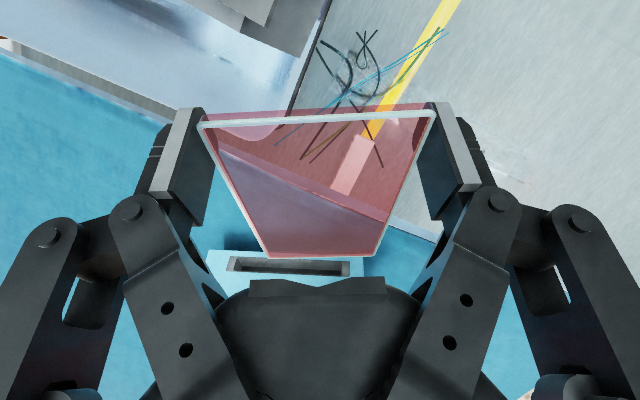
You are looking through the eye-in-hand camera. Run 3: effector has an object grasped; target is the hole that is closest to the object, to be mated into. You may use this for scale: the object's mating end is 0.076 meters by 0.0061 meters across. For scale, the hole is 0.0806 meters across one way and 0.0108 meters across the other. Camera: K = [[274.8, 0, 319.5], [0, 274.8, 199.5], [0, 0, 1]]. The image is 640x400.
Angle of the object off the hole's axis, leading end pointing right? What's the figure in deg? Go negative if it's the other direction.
1

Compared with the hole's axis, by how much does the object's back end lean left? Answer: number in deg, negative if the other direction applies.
1

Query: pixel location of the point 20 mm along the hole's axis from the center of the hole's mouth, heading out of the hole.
(285, 254)

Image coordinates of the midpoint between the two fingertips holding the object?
(314, 117)

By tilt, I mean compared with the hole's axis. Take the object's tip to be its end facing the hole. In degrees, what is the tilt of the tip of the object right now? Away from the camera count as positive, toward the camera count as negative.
+3°

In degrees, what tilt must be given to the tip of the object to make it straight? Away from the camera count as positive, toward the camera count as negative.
-3°

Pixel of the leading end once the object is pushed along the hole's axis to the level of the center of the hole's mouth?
(321, 262)

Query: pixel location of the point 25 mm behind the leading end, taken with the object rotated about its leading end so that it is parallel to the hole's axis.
(321, 237)

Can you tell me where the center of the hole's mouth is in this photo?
(288, 266)

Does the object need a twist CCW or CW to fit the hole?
It needs a 4° twist CW.

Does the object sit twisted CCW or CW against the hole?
It sits twisted 4° CCW.

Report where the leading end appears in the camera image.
(321, 254)

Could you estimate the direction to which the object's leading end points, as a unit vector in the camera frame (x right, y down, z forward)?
[0.02, 0.55, 0.84]

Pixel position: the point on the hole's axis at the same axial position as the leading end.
(286, 258)

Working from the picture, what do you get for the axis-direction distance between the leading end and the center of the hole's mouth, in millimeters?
13.9

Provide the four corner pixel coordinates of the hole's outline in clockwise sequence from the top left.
(236, 257), (342, 261), (342, 275), (232, 270)
